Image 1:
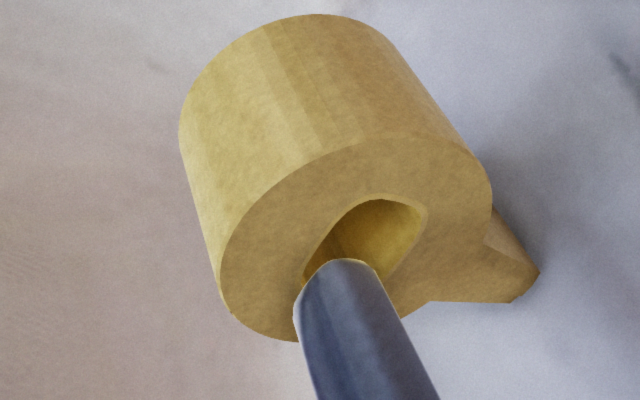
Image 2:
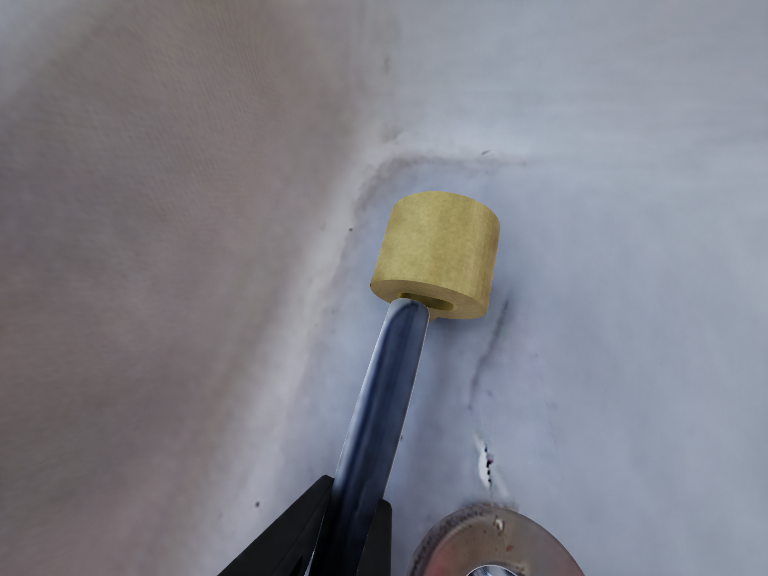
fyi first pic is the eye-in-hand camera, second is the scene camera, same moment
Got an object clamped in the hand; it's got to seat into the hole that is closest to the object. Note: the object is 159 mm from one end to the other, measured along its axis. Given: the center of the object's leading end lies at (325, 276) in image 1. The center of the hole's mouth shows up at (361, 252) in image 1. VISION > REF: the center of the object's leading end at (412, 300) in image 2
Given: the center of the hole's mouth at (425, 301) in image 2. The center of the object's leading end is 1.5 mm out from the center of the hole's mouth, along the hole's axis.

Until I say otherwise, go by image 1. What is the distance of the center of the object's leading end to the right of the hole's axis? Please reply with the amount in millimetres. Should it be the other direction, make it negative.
-5.4
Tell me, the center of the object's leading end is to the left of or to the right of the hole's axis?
Left
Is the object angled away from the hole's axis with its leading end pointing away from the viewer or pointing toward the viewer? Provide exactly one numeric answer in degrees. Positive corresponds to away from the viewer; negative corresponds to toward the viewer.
-3.7
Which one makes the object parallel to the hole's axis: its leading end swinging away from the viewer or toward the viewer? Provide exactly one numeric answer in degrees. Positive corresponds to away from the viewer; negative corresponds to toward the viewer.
3.7
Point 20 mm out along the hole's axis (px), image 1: (424, 383)
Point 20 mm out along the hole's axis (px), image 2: (411, 364)
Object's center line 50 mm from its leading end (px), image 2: (361, 476)
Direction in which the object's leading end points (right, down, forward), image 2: [0.30, -0.93, 0.23]
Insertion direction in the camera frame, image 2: [0.25, -0.93, 0.27]
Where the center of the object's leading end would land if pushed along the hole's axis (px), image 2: (413, 296)
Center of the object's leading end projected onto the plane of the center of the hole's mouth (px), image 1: (321, 268)
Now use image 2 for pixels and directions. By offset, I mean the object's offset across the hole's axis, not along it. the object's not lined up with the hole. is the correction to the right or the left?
to the right
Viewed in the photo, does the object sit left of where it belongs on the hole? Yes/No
Yes
